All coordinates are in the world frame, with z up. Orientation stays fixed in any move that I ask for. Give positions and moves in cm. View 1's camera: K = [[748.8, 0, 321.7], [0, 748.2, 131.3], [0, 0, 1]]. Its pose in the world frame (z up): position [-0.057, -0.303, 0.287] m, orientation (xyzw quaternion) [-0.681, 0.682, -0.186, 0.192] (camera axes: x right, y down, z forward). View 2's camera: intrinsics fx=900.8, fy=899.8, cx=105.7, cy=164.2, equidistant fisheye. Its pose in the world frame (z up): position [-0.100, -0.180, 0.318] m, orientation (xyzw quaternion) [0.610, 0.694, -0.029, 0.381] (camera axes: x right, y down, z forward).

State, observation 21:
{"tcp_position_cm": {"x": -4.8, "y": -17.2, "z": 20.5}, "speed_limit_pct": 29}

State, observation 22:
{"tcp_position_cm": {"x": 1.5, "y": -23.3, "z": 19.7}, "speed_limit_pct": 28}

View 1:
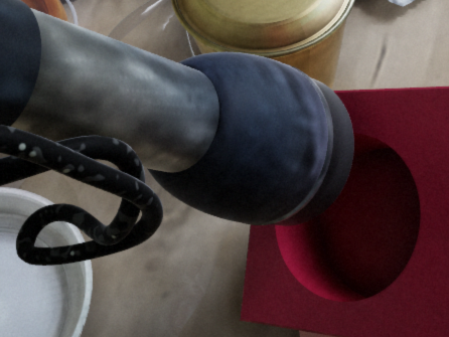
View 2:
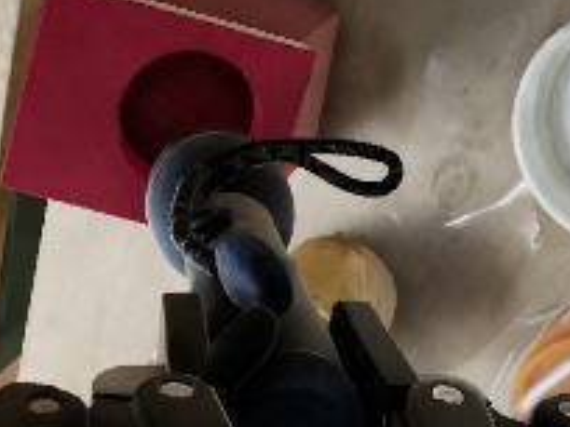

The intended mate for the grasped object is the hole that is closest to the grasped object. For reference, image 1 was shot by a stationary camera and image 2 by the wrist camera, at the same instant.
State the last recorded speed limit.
28%
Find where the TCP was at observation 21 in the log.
{"x": -4.8, "y": -17.2, "z": 20.5}
